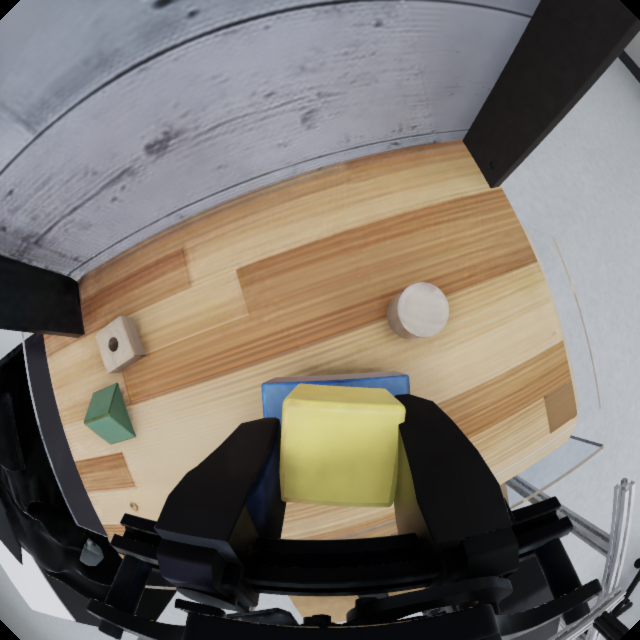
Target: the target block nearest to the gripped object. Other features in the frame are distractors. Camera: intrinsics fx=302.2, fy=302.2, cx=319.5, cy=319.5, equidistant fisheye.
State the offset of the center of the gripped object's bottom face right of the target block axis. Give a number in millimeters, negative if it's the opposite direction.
0
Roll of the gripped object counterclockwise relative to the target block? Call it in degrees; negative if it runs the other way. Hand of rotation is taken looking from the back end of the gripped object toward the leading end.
-7
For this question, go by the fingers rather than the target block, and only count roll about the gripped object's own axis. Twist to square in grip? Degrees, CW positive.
-7°
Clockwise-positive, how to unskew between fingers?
-7°
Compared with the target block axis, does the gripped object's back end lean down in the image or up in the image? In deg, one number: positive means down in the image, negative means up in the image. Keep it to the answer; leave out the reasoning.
+1
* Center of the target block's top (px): (337, 415)
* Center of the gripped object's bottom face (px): (339, 427)
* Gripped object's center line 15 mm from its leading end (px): (339, 441)
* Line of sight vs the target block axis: 12°
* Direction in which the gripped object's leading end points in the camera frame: [0.05, 0.08, 1.00]
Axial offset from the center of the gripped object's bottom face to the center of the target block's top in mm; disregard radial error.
Can't tell exactly when looking along the axis: roughly 7 to 20 mm. A look from the side would help.
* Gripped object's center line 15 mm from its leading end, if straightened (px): (340, 440)
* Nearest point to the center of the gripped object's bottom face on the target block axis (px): (338, 426)
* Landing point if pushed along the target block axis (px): (338, 416)
